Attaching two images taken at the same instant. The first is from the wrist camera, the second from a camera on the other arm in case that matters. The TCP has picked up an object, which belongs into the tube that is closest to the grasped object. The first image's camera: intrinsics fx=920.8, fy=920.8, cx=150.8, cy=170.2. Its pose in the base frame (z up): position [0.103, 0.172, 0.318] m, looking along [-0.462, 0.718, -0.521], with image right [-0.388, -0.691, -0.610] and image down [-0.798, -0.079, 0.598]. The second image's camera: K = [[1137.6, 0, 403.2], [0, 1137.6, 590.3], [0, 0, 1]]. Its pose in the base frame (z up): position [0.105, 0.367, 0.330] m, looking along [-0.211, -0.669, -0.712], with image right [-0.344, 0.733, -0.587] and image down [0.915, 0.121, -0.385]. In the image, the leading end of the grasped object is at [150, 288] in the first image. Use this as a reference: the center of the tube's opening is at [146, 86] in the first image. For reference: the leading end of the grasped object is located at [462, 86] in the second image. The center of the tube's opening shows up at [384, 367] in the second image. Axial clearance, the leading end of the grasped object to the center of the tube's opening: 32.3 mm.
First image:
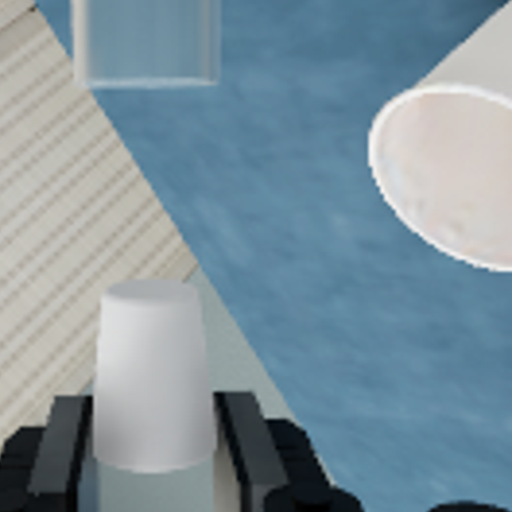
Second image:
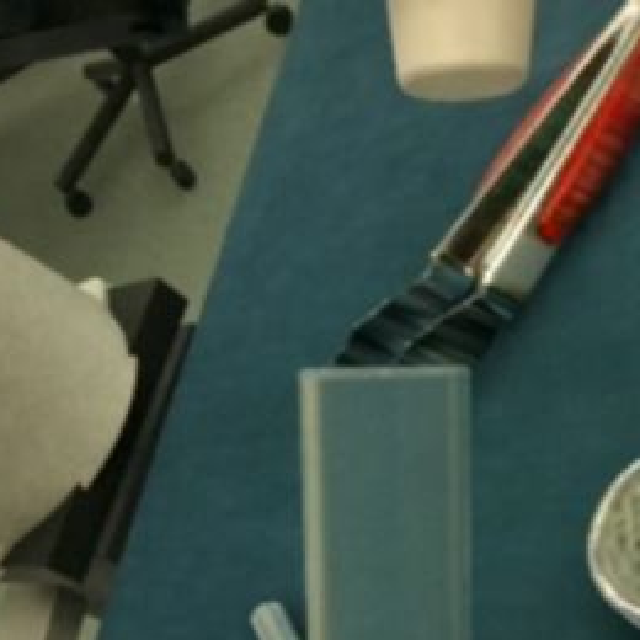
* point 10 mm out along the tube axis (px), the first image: [147, 155]
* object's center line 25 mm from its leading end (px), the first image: [153, 439]
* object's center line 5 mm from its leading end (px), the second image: [461, 41]
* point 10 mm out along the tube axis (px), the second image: [382, 283]
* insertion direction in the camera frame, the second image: [0.02, 0.98, 0.19]
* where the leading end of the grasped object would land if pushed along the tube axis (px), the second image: [464, 366]
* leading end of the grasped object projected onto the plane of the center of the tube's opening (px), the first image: [148, 84]
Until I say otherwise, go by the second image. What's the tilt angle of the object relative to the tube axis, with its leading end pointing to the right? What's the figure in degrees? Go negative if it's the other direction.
1
